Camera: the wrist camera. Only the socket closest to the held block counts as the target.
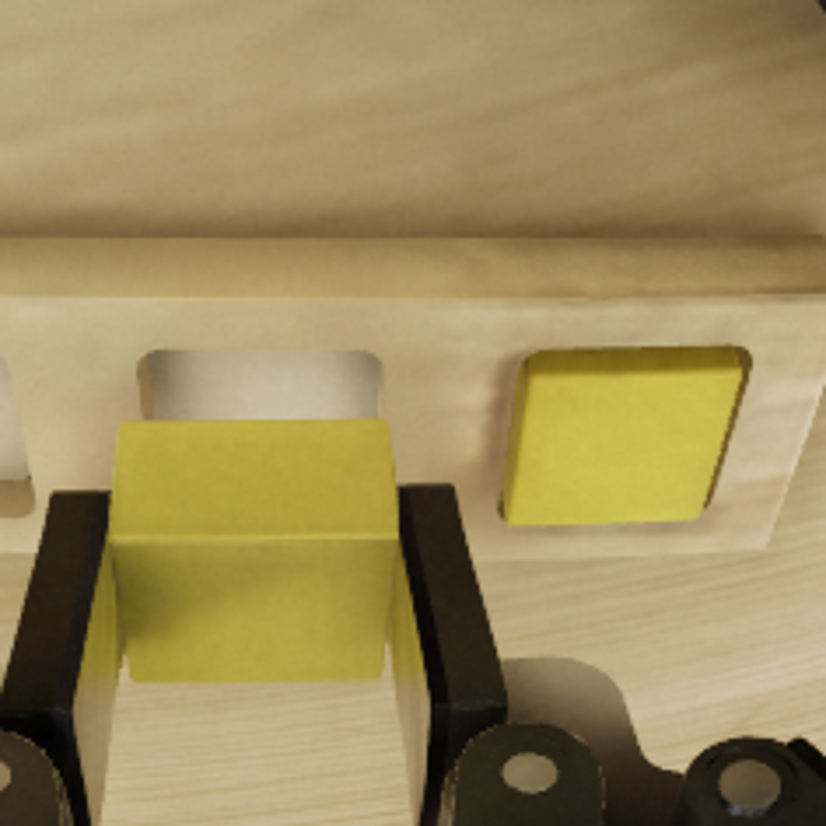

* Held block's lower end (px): (254, 499)
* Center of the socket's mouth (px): (262, 445)
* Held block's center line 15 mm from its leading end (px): (255, 601)
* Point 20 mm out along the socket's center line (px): (255, 554)
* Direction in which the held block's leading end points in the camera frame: [0.01, -0.59, 0.81]
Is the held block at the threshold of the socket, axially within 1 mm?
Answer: No
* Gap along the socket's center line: 2.32 cm
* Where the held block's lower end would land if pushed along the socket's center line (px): (263, 370)
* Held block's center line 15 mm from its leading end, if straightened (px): (247, 597)
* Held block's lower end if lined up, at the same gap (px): (254, 572)
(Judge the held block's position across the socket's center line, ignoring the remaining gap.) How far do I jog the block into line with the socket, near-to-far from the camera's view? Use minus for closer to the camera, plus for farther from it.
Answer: +14.5 mm
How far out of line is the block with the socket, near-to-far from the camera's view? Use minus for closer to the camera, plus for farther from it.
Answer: -14.5 mm
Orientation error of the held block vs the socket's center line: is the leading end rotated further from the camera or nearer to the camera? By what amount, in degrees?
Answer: Nearer, 3.2°
